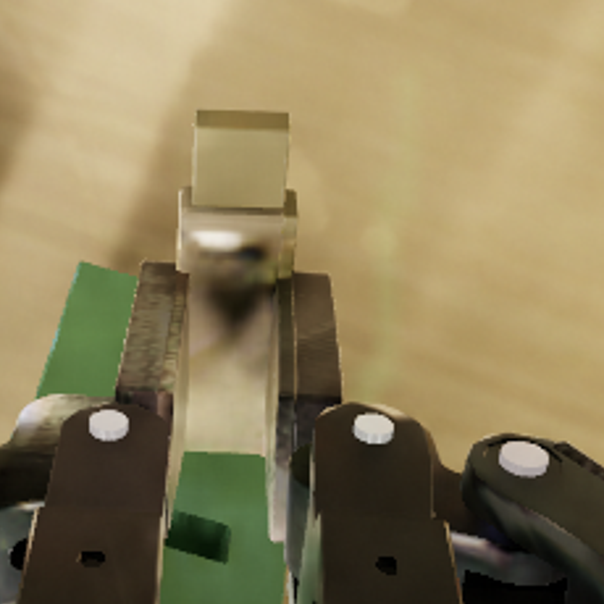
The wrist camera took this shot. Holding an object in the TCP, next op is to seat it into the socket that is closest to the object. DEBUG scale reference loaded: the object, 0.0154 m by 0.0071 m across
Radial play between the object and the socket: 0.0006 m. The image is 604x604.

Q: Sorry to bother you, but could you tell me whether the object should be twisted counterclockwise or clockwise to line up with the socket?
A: Clockwise
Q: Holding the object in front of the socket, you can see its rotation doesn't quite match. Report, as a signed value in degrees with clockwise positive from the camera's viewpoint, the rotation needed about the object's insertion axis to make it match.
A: +7 degrees
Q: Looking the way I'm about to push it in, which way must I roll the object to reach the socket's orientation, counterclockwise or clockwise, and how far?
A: Clockwise, 7°.
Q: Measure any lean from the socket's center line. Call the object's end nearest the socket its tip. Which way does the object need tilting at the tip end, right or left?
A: Left
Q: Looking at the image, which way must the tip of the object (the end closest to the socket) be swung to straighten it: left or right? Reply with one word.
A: left
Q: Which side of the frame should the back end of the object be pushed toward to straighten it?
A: Right
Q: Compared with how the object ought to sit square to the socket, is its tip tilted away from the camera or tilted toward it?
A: Away from the camera
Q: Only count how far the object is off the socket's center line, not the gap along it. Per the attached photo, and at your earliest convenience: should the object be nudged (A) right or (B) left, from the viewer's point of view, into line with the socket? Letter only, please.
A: B
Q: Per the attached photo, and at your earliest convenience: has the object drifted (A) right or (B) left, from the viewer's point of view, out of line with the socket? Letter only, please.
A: A
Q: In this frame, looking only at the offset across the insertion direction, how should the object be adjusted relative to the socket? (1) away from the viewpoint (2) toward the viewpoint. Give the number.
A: 2
